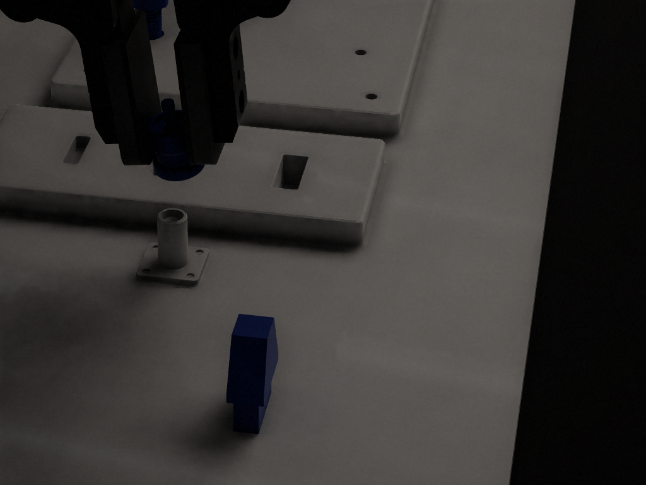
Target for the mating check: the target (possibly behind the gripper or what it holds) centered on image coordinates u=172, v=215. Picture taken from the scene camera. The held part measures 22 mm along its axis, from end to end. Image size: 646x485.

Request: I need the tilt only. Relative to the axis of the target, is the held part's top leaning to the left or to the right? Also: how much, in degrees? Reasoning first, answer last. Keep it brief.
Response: Bottom at [179, 166]
20 mm back along its center line: [168, 106]
If it were straight, that would be at [178, 101]
The difference has a component of 10.9 px to the left
At about 3.75 px/mm, that's 10.9 / 3.75 = 2.9 mm
Its top leans asin(2.9 / 20) = 8° that way, so its bottom points to the right
=> Left, 8°
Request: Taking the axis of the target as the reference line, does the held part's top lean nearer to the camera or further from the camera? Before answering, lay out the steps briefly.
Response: If it were straight, the held part would be seen about 60° from end-on
It's seen about 55° from end-on
Its top leans 60 - 55 = 5° nearer to the camera, so its bottom points further from the camera
=> Nearer
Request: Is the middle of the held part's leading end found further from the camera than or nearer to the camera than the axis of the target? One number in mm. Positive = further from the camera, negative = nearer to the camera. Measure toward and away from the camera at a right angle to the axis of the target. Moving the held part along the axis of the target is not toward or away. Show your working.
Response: Bottom at [179, 166], target at [172, 215]
Gap along the axis ≈ 13.8 mm
Pushed straight on, it lands at [180, 210]
Its miss has a component of 5.2 px further from the camera
Scale that way ≈ 1.88 px/mm
Offset = 5.2 / 1.88 = 2.8 mm
=> +2.8
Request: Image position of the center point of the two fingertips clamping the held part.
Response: [173, 126]
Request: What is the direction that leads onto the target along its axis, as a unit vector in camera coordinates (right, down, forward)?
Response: [-0.02, 0.85, 0.53]
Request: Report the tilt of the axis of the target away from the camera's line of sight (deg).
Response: 59°
